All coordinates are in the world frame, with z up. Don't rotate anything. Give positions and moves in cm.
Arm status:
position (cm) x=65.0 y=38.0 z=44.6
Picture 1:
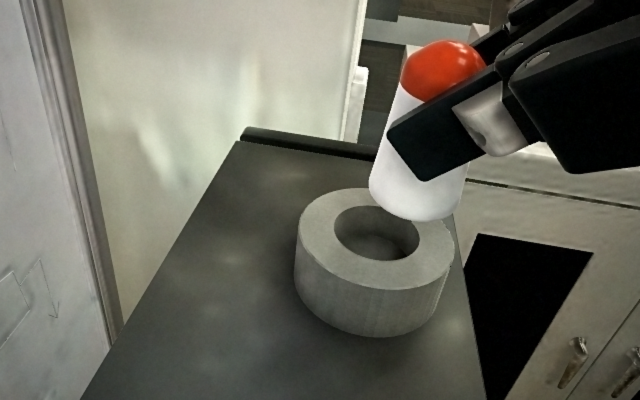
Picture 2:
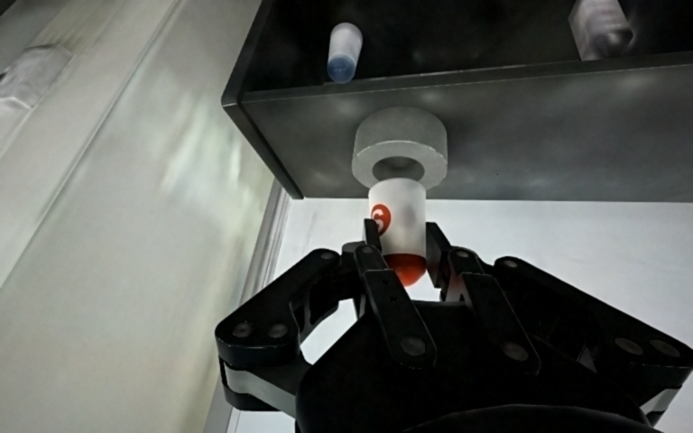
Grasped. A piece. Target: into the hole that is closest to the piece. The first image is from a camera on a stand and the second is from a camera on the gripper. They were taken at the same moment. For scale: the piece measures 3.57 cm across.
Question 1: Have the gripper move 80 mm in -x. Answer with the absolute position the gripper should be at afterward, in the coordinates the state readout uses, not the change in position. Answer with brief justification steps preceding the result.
Now at x=65.0 y=38.0 z=44.6
Move by x=-8.0 y=0.0 z=0.0
x: 65.0 - 8.0 = 57.0
y: 38.0 + 0.0 = 38.0
z: 44.6 + 0.0 = 44.6
So: x=57.0 y=38.0 z=44.6
